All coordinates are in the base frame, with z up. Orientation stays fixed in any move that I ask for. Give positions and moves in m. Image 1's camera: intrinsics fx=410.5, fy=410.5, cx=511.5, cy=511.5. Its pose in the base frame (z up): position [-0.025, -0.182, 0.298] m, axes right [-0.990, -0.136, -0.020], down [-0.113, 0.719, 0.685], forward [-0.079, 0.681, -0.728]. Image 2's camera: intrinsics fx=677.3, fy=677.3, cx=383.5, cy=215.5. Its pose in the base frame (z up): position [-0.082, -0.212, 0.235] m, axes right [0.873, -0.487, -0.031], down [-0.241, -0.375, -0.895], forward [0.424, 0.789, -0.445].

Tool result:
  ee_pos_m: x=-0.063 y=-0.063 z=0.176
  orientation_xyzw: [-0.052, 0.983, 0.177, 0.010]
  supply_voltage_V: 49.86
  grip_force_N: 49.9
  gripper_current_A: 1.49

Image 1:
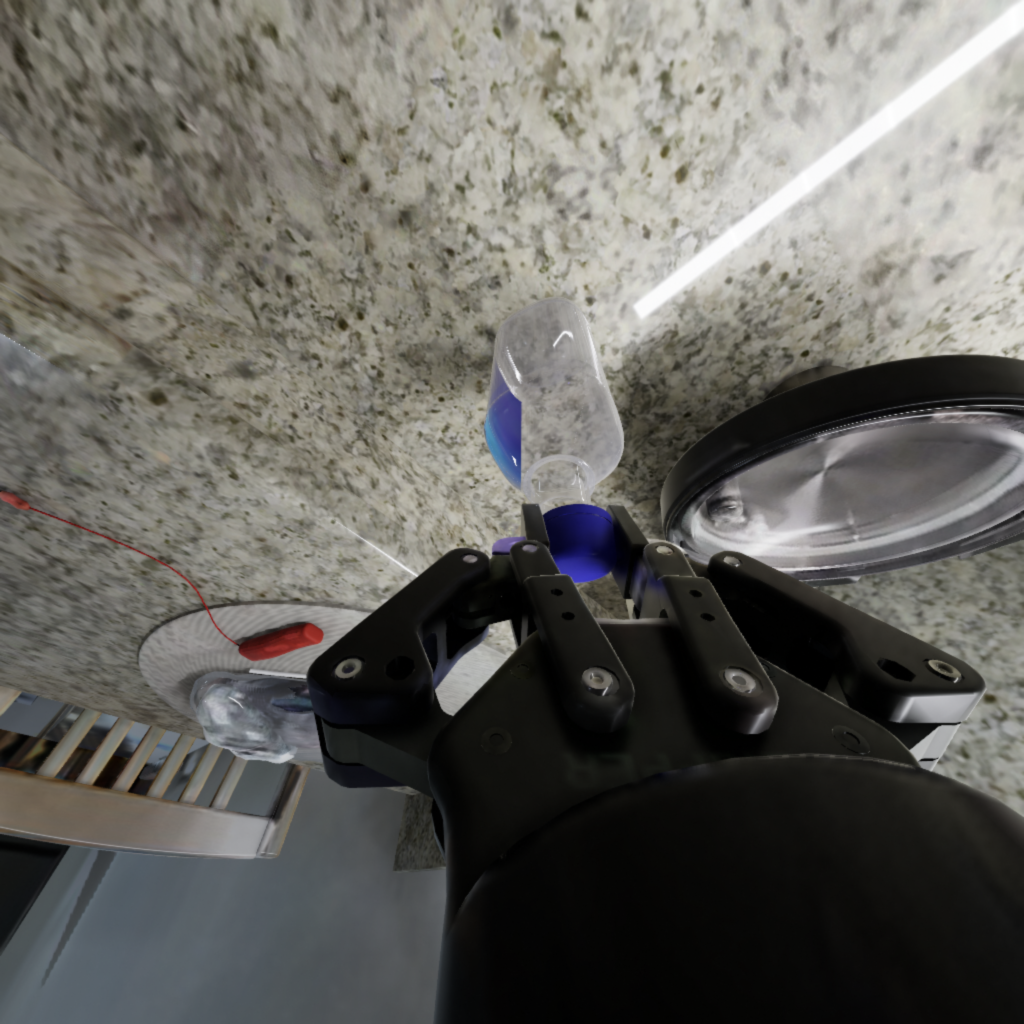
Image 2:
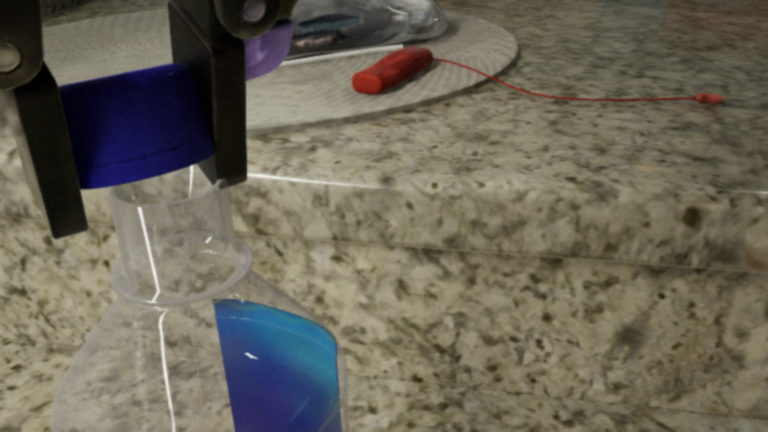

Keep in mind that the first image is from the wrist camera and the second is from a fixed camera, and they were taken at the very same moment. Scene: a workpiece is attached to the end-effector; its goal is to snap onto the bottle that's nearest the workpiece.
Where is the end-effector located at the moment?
x=-0.063 y=-0.063 z=0.176
